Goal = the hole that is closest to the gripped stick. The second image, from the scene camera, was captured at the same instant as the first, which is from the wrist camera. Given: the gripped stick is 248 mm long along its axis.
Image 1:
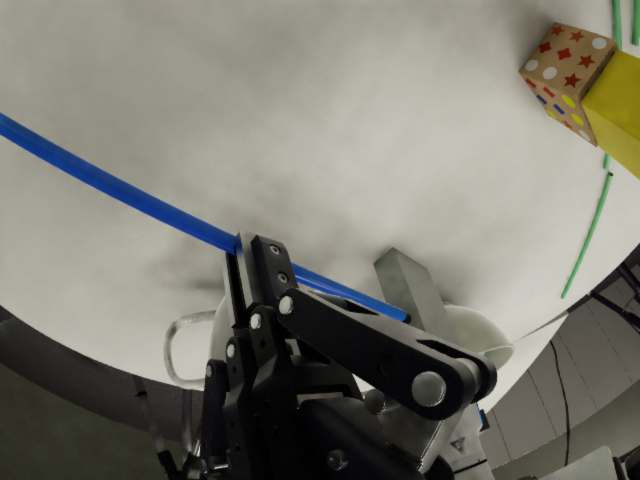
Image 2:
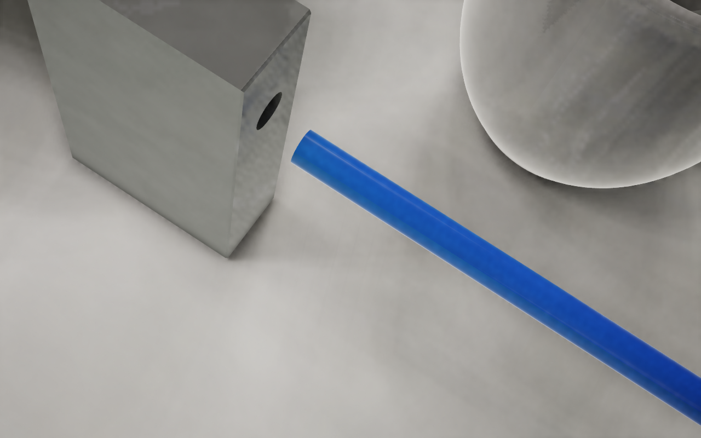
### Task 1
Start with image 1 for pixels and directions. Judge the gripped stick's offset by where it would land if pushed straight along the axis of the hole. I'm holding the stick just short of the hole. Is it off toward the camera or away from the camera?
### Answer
It's off toward the camera.
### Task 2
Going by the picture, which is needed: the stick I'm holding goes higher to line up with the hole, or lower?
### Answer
lower
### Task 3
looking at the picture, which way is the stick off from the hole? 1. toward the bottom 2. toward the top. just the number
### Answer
2
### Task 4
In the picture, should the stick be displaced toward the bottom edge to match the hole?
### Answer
Yes
